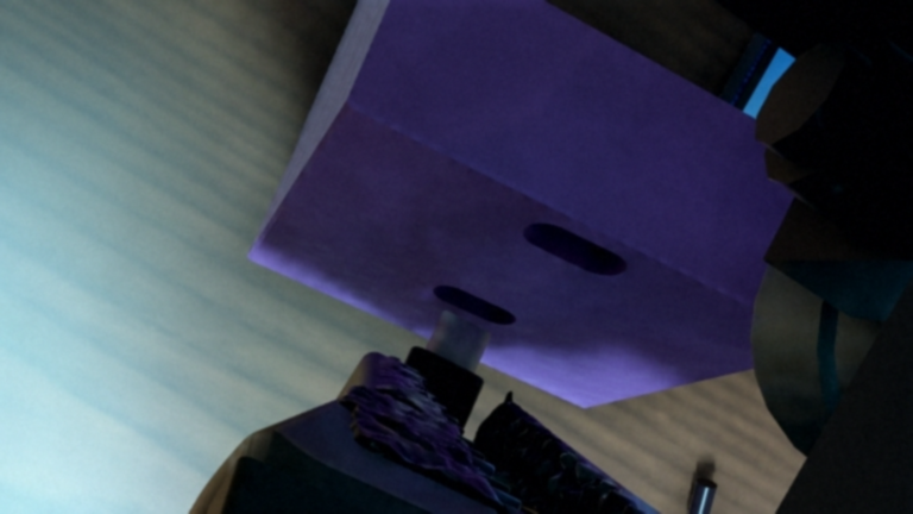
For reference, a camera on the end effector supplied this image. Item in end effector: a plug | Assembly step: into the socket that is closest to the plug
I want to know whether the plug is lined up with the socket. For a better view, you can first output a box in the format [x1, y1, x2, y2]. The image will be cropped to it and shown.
[380, 260, 530, 410]
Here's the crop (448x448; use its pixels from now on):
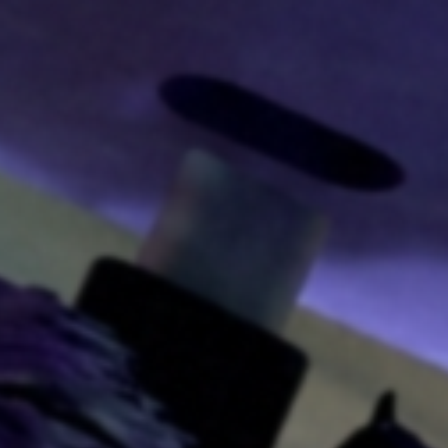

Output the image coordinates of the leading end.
(260, 185)

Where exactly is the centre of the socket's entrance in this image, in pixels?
(281, 134)

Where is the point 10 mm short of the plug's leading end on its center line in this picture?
(176, 369)

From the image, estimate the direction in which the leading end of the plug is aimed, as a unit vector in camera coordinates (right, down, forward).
[0.41, -0.88, 0.24]

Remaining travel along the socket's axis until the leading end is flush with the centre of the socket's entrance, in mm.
2.0 mm

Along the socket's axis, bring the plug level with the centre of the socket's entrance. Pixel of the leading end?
(273, 148)

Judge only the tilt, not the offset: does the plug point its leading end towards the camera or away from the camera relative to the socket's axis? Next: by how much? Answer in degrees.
Towards, 8°

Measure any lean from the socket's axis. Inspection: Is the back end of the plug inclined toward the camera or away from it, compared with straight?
The back end is inclined 8° away from the camera.

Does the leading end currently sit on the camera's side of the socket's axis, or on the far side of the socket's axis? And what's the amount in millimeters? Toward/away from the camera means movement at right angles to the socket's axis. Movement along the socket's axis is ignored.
Far side, 2.3 mm

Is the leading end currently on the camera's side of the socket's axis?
No

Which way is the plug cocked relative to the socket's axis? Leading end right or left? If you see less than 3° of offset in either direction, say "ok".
Right

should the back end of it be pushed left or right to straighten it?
right
